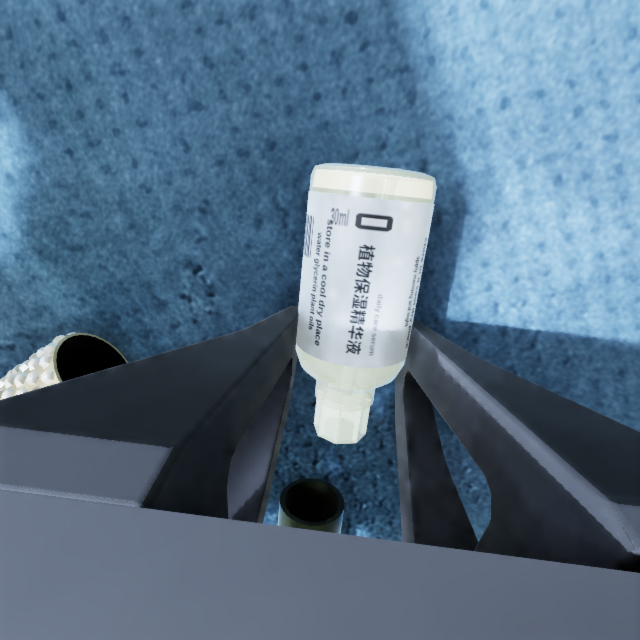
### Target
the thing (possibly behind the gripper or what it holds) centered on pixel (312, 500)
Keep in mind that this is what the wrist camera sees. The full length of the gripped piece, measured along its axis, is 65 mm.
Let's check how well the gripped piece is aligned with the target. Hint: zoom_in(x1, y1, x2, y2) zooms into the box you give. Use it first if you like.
zoom_in(180, 250, 500, 570)
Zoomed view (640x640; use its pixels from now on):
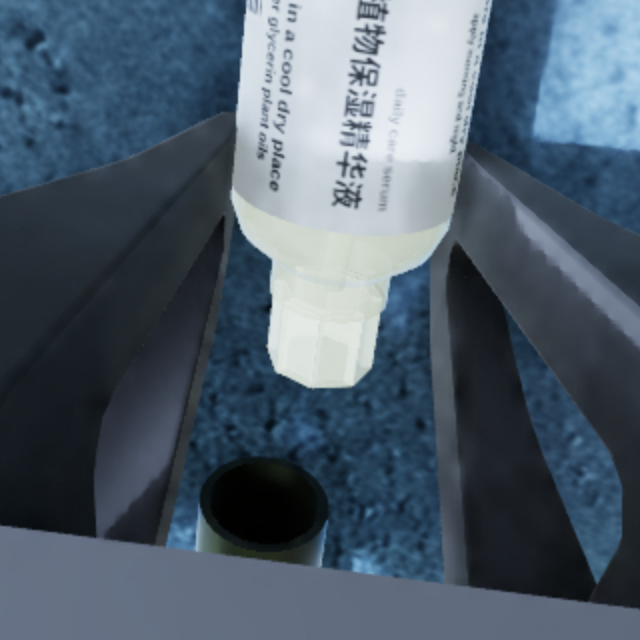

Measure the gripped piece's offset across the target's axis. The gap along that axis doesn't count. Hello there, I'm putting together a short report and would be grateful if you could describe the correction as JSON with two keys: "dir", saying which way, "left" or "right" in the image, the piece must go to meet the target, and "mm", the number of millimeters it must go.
{"dir": "left", "mm": 5.1}

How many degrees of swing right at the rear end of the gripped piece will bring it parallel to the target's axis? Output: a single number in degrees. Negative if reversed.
0

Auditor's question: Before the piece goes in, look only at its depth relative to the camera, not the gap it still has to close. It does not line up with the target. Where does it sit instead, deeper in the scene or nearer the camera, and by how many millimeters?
Deeper in the scene, 1.7 mm

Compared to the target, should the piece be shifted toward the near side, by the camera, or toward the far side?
Toward the near side, 1.7 mm.
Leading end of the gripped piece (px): (319, 357)
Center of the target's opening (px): (264, 500)
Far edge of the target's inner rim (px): (269, 463)
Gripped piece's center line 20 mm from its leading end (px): (337, 219)
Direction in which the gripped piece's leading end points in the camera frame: [-0.10, 0.95, 0.31]
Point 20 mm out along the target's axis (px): (277, 377)
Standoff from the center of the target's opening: 22.8 mm
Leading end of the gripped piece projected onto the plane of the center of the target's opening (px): (301, 497)
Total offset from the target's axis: 5.4 mm
